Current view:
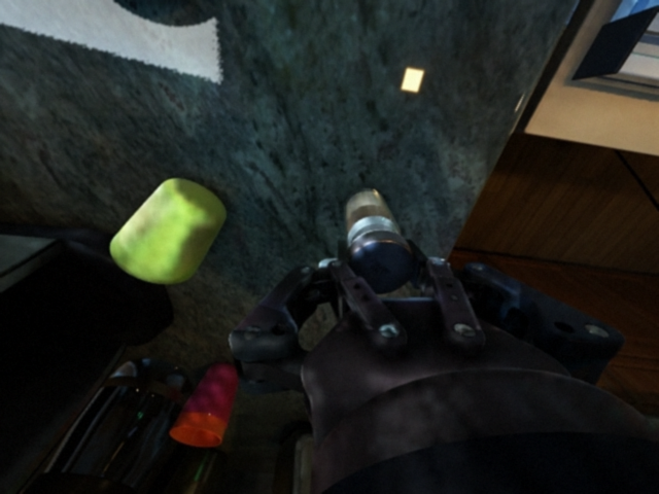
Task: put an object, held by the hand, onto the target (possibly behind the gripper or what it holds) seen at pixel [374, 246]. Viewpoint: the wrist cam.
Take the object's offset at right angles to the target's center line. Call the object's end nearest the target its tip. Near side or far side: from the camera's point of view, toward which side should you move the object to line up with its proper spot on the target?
Near side
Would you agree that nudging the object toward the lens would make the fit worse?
No
